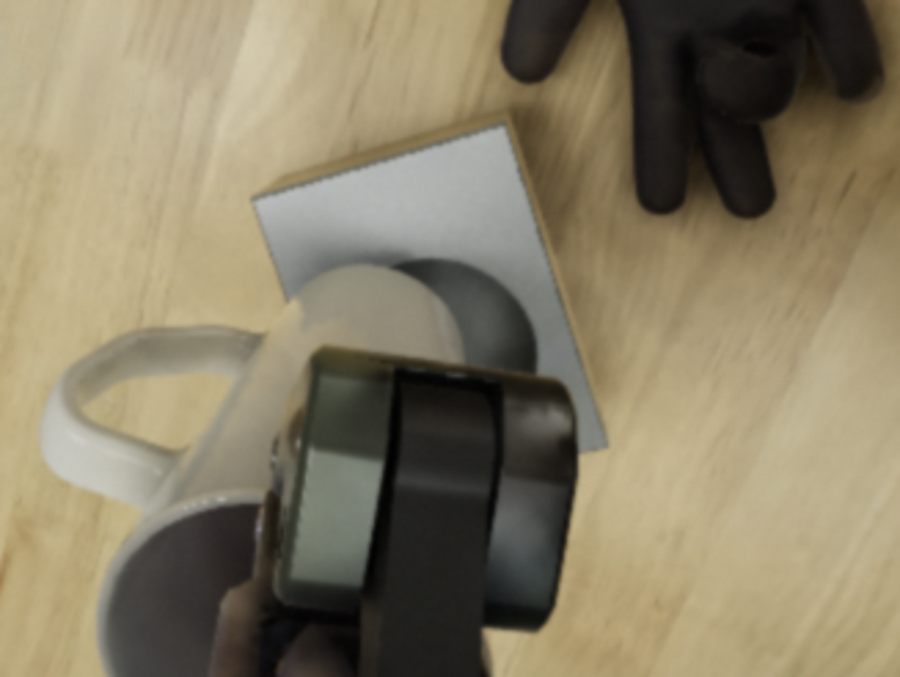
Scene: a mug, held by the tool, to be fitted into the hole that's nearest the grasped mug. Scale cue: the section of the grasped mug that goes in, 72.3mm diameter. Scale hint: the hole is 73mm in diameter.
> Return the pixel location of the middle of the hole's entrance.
(437, 352)

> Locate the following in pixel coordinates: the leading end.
(369, 349)

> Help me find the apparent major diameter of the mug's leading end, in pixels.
186

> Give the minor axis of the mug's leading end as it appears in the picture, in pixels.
164

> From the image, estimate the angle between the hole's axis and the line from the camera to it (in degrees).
26

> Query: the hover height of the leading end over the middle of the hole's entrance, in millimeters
10.9

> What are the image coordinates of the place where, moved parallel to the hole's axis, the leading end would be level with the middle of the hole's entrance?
(375, 337)

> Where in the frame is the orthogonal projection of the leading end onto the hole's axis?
(434, 365)

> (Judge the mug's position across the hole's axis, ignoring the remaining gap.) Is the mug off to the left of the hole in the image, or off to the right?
It's off to the left.

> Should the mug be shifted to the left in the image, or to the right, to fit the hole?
It should be shifted to the right.

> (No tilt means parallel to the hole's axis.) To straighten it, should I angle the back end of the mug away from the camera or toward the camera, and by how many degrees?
Toward the camera, 4 degrees

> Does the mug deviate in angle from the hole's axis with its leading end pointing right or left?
Left

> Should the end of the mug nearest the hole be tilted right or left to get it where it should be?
right
